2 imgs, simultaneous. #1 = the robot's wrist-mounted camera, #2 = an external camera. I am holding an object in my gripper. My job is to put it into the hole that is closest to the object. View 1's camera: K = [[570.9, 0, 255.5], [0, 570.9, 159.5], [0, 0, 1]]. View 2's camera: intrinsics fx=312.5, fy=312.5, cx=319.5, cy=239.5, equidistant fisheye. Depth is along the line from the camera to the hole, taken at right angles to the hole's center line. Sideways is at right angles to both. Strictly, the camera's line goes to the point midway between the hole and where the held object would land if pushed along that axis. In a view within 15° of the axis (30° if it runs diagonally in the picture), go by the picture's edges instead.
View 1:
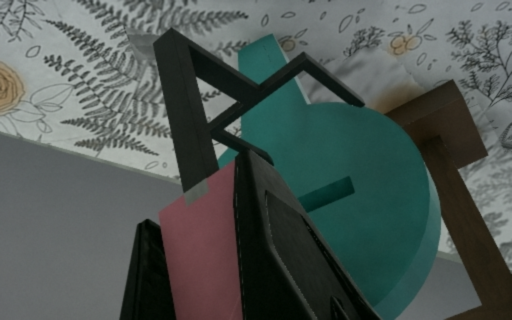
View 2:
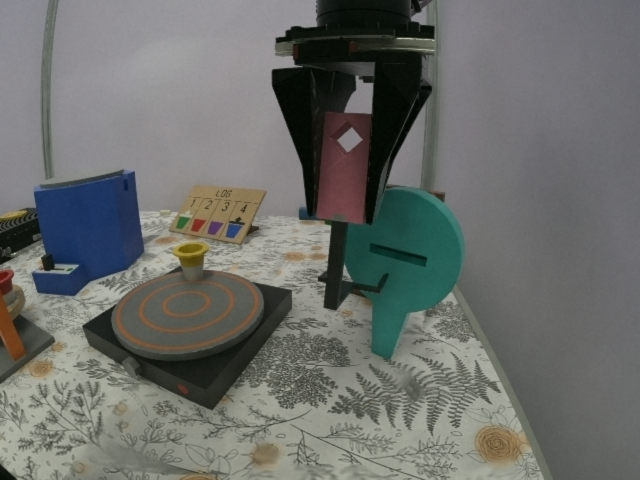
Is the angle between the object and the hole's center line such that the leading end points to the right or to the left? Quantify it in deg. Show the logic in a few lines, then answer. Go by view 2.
Leading end at [361, 270]
50 mm back along its center line: [343, 290]
If it were straight, that would be at [327, 295]
The difference has a component of 15.2 px to the right
At about 1.34 px/mm, that's 15.2 / 1.34 = 11.3 mm
Its back end leans asin(11.3 / 50) = 13° that way, so its leading end points to the left
Answer: 13 degrees left

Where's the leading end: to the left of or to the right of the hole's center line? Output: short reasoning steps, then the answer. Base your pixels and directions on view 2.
Leading end at [361, 270], hole at [397, 254]
Gap along the axis ≈ 22.2 mm
Pushed straight in, it lands at [372, 261]
Its miss has a component of 24.4 px to the left
Scale that way ≈ 1.11 px/mm
Offset = 24.4 / 1.11 = 22.0 mm
Answer: left

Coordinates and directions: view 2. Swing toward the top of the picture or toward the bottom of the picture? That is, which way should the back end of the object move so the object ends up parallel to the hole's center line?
down

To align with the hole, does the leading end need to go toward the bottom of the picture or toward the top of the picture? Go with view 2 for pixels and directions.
up

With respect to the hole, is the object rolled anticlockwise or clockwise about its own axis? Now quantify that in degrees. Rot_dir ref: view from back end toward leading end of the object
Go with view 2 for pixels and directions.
1 degree anticlockwise

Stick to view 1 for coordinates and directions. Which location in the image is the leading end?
[314, 134]

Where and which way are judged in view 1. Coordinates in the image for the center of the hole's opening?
[294, 208]

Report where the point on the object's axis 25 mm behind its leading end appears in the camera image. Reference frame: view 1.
[275, 110]

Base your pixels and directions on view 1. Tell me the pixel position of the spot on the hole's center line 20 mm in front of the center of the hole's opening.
[273, 184]

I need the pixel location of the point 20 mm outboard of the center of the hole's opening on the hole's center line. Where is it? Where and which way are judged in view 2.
[388, 262]

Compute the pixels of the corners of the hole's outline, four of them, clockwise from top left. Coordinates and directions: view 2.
[370, 242], [427, 257], [425, 267], [369, 252]

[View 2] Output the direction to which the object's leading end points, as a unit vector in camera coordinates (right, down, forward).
[0.35, -0.17, 0.92]

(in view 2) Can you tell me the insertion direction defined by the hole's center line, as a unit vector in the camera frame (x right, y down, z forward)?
[0.56, -0.26, 0.79]

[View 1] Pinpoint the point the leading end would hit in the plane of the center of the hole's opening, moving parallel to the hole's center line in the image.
[335, 164]

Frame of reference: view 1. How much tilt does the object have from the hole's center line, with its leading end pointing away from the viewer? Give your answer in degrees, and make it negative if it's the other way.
4
